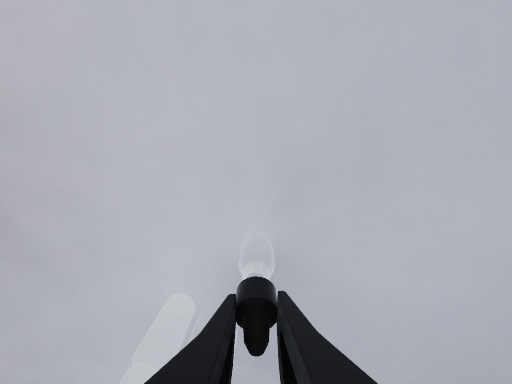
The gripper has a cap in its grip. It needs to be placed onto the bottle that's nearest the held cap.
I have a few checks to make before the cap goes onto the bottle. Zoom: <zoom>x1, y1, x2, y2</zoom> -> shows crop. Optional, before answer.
<zoom>210, 240, 340, 370</zoom>
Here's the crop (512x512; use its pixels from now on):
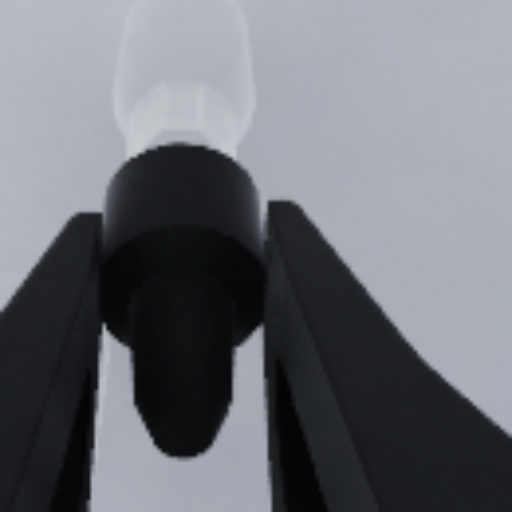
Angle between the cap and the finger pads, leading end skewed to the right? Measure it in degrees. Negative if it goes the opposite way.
0
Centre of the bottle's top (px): [180, 171]
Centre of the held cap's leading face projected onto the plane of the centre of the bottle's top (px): [182, 189]
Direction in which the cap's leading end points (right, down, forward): [0.01, -0.32, 0.95]
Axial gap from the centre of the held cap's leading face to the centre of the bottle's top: 4 mm
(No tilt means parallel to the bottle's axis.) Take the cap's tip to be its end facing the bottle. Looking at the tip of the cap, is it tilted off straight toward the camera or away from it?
Toward
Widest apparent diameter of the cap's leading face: 158 px
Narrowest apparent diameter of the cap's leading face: 127 px
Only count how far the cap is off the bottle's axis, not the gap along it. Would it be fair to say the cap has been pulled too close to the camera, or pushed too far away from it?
pushed
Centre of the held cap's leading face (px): [181, 208]
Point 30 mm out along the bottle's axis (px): [174, 341]
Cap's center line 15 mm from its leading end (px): [180, 310]
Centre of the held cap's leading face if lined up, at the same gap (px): [179, 189]
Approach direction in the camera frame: [0.02, -0.16, 0.99]
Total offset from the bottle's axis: 2 mm
